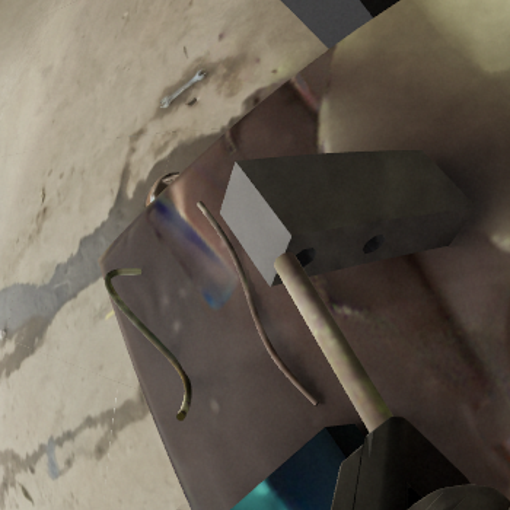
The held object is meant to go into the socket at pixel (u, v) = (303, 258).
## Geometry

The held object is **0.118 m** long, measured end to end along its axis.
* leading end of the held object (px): (284, 261)
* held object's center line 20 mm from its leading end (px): (322, 323)
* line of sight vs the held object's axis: 49°
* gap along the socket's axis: 5 mm
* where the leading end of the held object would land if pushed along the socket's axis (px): (273, 245)
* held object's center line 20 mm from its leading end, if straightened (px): (331, 326)

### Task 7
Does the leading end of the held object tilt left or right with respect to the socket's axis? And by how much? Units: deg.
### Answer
right, 3°

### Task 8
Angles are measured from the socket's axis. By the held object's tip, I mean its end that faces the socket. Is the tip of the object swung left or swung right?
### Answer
It's swung right.

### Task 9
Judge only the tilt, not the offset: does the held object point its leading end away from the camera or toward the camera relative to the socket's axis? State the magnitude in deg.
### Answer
away, 10°

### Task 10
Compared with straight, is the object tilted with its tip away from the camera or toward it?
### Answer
It's tilted with its tip away from the camera.

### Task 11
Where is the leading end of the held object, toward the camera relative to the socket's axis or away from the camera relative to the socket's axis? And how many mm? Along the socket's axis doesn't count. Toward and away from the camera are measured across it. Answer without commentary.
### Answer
toward, 13 mm

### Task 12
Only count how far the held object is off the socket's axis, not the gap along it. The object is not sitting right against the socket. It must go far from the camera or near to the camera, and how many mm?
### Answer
Far from the camera, by 13 mm.
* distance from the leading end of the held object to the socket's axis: 14 mm
